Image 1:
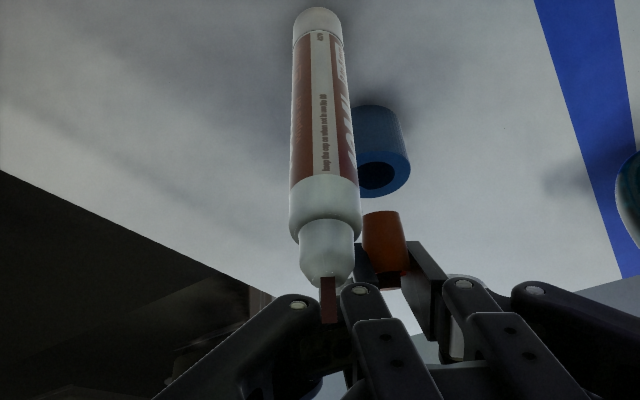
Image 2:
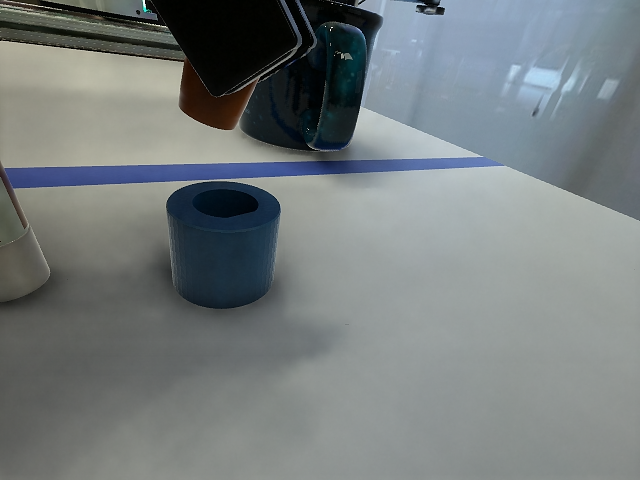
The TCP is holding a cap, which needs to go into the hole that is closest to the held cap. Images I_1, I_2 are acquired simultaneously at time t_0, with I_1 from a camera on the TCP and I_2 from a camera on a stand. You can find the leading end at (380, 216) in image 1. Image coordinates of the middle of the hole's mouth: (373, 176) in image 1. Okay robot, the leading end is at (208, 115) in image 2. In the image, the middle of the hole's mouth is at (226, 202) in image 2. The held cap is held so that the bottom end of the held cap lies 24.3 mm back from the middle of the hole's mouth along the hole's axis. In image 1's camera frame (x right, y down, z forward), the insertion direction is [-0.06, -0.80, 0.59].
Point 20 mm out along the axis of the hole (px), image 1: (379, 213)
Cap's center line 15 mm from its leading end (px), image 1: (384, 253)
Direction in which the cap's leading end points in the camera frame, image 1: [-0.07, -0.94, 0.32]
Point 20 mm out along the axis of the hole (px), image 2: (227, 135)
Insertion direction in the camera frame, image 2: [-0.16, 0.84, 0.51]
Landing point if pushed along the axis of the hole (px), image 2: (209, 200)
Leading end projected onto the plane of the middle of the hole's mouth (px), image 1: (372, 168)

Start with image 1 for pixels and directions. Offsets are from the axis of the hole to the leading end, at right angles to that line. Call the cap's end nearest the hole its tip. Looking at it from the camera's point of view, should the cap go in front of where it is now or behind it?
behind

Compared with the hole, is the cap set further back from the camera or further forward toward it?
Further forward

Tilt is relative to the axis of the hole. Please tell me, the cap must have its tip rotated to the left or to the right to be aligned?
To the left.

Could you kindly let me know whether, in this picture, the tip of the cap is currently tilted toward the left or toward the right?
The tip is tilted toward the right.

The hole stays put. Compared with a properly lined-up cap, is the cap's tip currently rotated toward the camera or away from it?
The tip is rotated 18° toward the camera.

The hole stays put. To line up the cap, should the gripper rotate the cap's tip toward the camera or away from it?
Rotate the tip 18° away from the camera.
